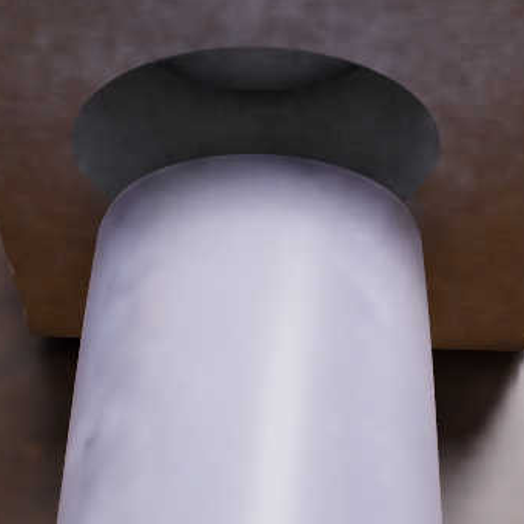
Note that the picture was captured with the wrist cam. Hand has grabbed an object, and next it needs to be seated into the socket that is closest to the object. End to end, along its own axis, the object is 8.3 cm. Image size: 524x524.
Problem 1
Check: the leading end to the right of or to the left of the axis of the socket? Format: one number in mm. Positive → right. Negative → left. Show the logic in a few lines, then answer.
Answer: Leading end at [260, 235], socket at [256, 155]
Gap along the axis ≈ 3.0 mm
Pushed straight in, it lands at [261, 212]
Its miss has a component of 5.1 px right
Scale that way ≈ 9.3 px/mm
Offset = 5.1 / 9.3 = 0.5 mm
So: 0.5

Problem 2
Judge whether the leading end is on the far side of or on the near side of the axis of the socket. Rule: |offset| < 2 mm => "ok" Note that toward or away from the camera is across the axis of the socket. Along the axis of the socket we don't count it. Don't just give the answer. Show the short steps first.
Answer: Leading end at [260, 235], socket at [256, 155]
Gap along the axis ≈ 3.0 mm
Pushed straight in, it lands at [261, 212]
Its miss has a component of 56.7 px to the far side
Scale that way ≈ 5.3 px/mm
Offset = 56.7 / 5.3 = 10.7 mm
So: Far side

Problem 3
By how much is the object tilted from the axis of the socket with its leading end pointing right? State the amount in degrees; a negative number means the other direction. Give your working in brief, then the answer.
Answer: Leading end at [260, 235]
30 mm back along its center line: [251, 501]
If it were straight, that would be at [257, 507]
The difference has a component of 5.9 px left
At about 10.74 px/mm, that's 5.9 / 10.74 = 0.5 mm
Its rear end leans asin(0.5 / 30) = 1° that way, so its leading end points right
So: 1

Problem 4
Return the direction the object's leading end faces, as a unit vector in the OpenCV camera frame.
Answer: [0.01, -0.81, 0.59]

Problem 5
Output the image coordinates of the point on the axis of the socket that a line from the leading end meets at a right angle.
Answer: [256, 179]
